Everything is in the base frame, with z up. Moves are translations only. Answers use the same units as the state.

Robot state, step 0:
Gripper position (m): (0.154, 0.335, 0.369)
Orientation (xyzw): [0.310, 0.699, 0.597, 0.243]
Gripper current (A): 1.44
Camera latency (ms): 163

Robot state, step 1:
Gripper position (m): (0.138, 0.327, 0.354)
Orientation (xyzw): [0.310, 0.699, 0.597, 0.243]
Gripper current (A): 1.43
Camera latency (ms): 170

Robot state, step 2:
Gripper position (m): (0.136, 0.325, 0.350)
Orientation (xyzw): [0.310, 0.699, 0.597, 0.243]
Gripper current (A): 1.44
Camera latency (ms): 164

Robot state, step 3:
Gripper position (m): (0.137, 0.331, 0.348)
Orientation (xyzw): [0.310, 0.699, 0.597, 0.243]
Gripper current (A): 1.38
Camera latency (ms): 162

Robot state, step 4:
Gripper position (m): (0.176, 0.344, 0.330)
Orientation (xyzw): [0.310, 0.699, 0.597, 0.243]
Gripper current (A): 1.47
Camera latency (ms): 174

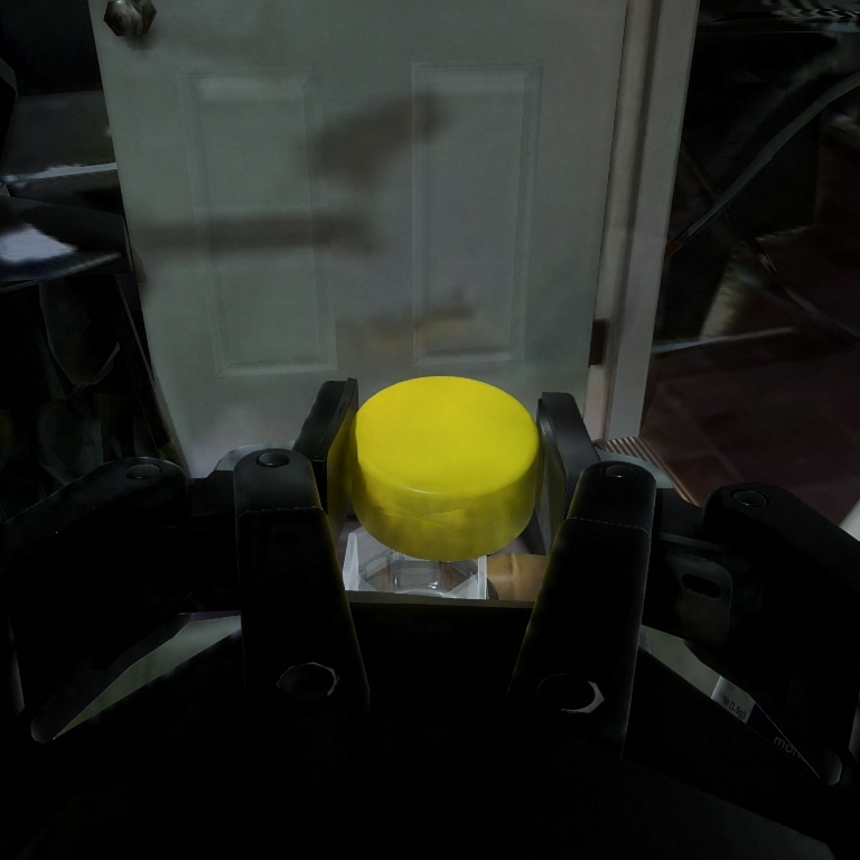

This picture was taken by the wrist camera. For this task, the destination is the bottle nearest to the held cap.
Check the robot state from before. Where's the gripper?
(0.176, 0.344, 0.330)
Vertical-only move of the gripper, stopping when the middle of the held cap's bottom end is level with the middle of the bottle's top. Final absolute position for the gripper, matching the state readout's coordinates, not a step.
(0.176, 0.344, 0.319)
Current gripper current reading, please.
1.47 A
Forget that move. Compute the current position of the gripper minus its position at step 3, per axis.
(0.039, 0.013, -0.018)
